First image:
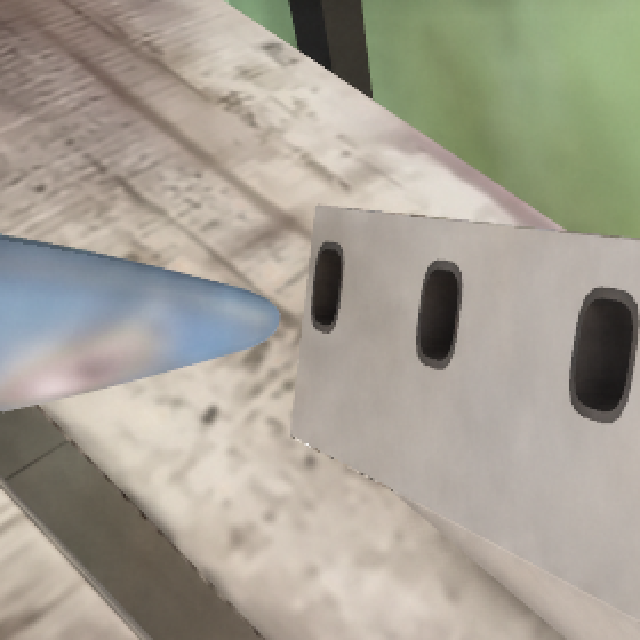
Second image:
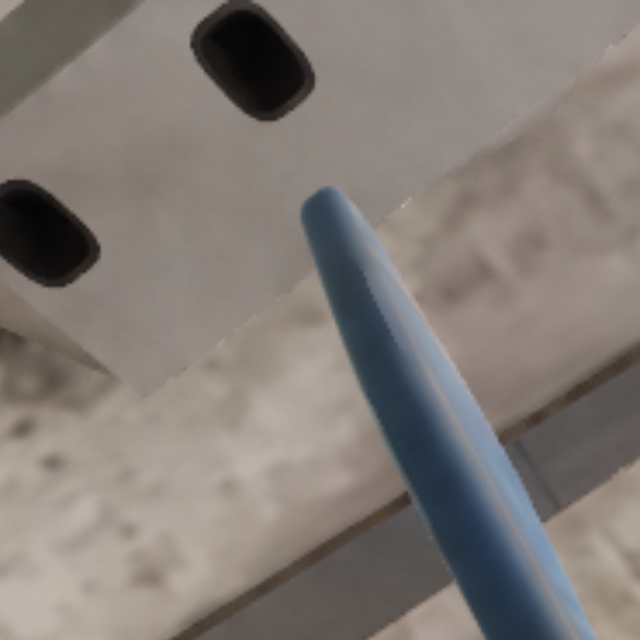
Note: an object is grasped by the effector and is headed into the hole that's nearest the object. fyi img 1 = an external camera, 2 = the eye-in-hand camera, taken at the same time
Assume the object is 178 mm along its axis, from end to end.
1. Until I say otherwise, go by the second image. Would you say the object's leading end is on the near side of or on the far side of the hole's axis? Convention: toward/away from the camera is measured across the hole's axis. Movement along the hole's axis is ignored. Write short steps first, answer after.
The second image: leading end at (321, 197), hole at (254, 62)
The first image: leading end at (277, 317), hole at (438, 314)
Let g be the gap along the axis, d the offset away from the second image's camera, and s the offset to the right in the second image
s ≈ 0.2 mm
In the second image it looks 15.5 mm out along the axis: 0.56 g + 0.83 d = 15.5
In the first image it looks 20.3 mm out along the axis: 0.79 g + 0.21 d - 0.57 s = 20.3
Solving: g = 25.4 mm, d = 1.5 mm
Final answer: far side

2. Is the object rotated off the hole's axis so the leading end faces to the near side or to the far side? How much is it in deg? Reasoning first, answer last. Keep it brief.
Leading end at (321, 197)
50 mm back along its center line: (486, 528)
If it were straight, that would be at (472, 511)
The difference has a component of 21.6 px to the far side
At about 7.08 px/mm, that's 21.6 / 7.08 = 3.1 mm
Its back end leans asin(3.1 / 50) = 4° that way, so its leading end points to the near side
Final answer: near side, 4°

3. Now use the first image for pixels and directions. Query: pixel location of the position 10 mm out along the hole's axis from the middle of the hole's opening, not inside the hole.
(382, 311)

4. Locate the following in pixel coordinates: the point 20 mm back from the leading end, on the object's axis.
(98, 321)

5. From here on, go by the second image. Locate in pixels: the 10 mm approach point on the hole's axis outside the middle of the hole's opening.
(276, 109)

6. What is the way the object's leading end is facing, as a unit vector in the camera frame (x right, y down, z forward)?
[-0.34, -0.75, 0.57]

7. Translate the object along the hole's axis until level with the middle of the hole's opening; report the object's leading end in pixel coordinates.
(260, 72)

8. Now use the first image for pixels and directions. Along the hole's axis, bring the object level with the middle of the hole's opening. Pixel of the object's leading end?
(436, 324)
